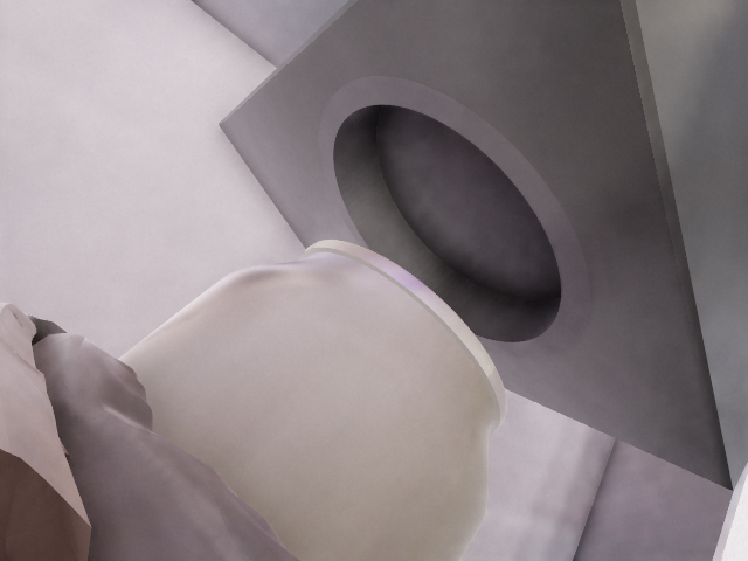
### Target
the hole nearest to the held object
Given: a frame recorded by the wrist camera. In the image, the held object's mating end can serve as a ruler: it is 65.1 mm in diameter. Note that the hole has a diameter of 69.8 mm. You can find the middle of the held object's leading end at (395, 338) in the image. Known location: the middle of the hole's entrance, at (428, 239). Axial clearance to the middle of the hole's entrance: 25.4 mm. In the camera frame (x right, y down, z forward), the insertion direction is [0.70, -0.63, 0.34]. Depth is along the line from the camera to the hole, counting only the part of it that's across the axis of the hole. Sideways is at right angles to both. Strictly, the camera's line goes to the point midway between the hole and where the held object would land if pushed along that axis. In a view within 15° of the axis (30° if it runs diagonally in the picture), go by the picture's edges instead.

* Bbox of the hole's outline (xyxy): [333, 104, 561, 341]
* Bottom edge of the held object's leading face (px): (485, 427)
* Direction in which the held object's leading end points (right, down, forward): [0.65, -0.63, 0.43]
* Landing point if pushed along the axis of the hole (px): (466, 266)
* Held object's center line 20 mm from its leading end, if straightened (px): (328, 405)
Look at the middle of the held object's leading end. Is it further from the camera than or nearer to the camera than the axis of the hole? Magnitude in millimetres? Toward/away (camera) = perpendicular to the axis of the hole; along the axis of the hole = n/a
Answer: 3.9 mm nearer
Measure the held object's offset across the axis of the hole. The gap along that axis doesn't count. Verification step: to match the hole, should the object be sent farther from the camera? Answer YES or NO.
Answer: YES
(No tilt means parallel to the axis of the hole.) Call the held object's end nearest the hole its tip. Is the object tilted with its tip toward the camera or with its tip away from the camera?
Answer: It's tilted 6° with its tip away from the camera.
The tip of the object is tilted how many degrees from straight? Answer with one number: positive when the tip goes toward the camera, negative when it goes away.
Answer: -6°
